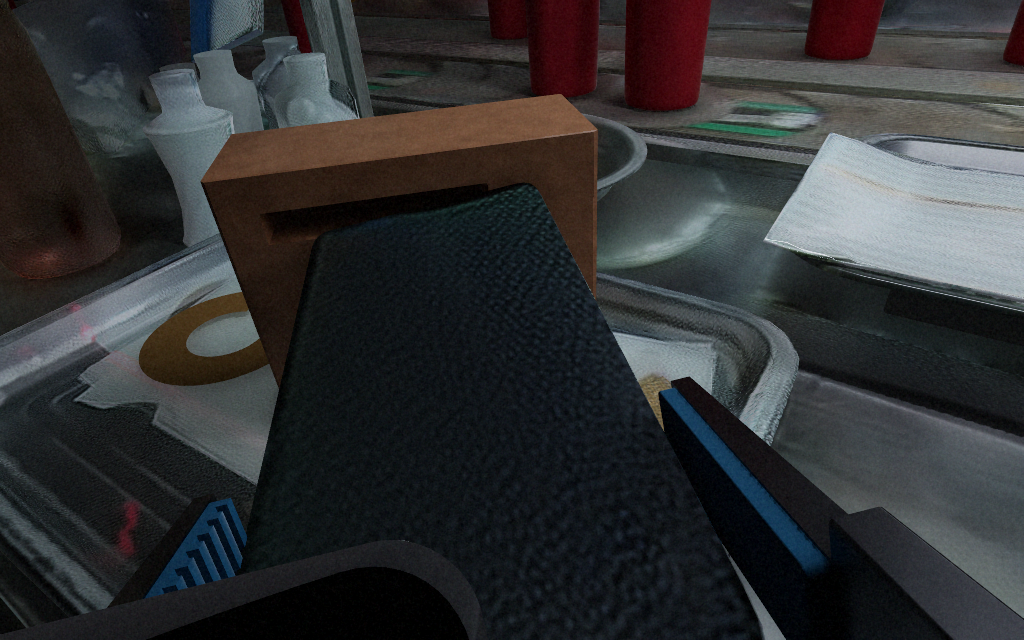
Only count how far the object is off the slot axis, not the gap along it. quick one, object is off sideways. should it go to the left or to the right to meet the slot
to the left
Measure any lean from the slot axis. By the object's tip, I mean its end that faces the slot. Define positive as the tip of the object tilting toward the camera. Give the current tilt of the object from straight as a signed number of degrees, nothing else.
2
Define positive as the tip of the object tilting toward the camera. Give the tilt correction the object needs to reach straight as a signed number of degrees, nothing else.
-2
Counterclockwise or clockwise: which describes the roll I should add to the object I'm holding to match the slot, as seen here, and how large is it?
Clockwise, 7°.
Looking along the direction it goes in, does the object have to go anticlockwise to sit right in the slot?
No
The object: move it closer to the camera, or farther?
Farther
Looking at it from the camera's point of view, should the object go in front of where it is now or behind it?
behind
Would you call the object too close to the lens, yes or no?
Yes
